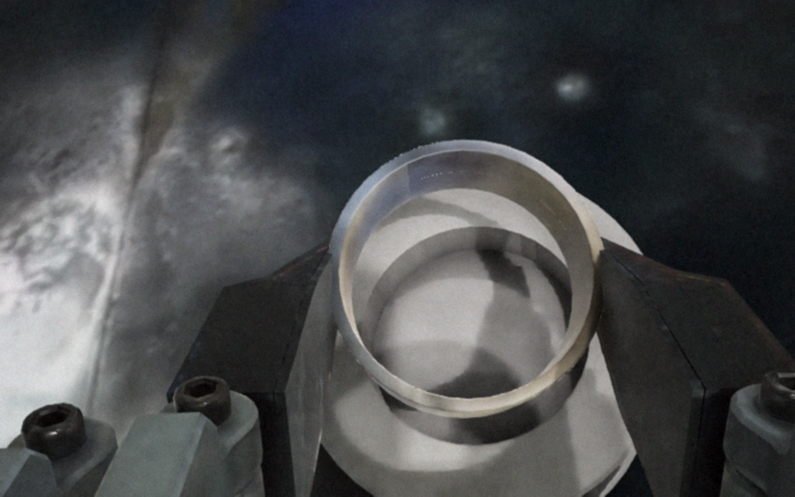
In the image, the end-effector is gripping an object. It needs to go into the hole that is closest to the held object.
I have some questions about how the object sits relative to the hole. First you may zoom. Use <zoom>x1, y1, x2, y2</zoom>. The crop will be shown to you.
<zoom>300, 97, 700, 497</zoom>
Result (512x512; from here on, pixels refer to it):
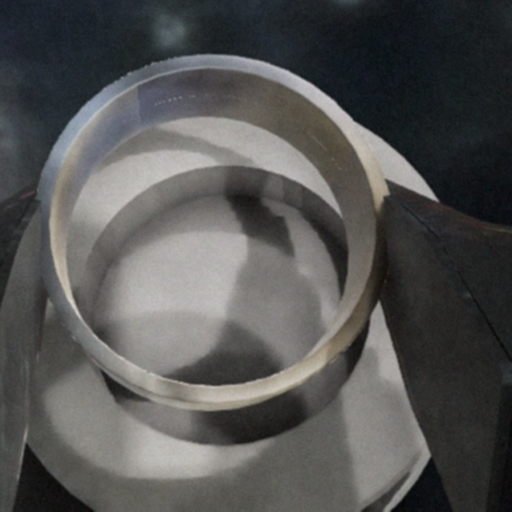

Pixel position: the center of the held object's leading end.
(206, 251)

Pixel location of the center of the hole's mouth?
(220, 297)

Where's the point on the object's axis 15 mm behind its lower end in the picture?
(210, 228)

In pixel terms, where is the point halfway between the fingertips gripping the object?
(205, 197)

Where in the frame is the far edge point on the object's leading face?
(162, 109)

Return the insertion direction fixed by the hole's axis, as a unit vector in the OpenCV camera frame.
[0.19, 0.42, 0.89]

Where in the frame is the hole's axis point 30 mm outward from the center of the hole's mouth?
(196, 221)

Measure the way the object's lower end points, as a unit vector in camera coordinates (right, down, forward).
[0.04, 0.25, 0.97]

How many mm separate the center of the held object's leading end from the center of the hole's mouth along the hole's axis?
18.3 mm

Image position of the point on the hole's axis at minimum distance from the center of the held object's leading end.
(206, 254)

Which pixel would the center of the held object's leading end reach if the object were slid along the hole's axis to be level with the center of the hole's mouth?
(220, 294)

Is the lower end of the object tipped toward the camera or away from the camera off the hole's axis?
Away

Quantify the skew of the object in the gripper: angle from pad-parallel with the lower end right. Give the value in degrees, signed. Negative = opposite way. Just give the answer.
0.2

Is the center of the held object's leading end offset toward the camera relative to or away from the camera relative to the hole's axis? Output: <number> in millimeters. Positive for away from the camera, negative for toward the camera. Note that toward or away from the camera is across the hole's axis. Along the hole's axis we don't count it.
0.5

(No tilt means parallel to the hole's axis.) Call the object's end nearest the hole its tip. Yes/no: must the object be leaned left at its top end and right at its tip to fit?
yes

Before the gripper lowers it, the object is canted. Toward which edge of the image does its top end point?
Right
